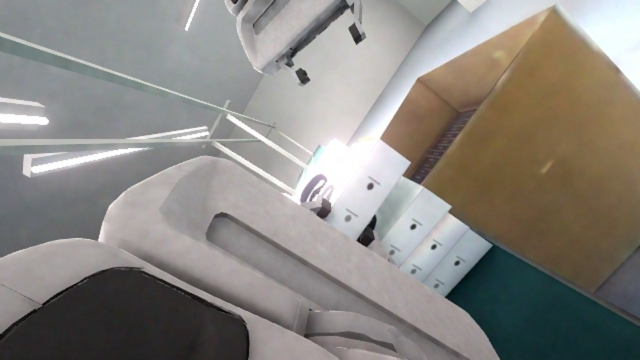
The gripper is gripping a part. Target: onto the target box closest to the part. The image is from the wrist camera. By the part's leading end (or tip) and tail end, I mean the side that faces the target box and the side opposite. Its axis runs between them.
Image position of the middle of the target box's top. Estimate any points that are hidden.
(359, 234)
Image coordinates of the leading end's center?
(344, 225)
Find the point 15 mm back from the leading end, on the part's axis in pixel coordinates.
(332, 218)
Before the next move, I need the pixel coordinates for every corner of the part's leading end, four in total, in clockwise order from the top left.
(375, 159), (411, 162), (301, 318), (301, 266)
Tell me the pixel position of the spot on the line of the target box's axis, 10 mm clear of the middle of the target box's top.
(352, 229)
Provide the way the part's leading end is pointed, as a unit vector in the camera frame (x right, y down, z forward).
[0.82, 0.55, 0.15]
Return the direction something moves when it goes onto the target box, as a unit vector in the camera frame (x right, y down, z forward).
[0.83, 0.53, 0.15]
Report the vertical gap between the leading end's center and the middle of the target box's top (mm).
28 mm
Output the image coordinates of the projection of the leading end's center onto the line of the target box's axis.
(339, 221)
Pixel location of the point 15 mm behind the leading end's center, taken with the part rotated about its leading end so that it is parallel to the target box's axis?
(332, 218)
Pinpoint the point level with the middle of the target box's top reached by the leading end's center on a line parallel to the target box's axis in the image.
(365, 238)
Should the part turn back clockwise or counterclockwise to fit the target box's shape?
clockwise
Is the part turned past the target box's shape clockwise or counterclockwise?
counterclockwise
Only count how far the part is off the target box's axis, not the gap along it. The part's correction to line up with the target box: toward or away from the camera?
Away
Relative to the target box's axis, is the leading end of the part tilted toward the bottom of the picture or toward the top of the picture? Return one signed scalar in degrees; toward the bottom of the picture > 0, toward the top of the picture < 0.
1
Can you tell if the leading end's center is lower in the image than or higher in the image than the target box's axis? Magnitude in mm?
Lower, 1 mm
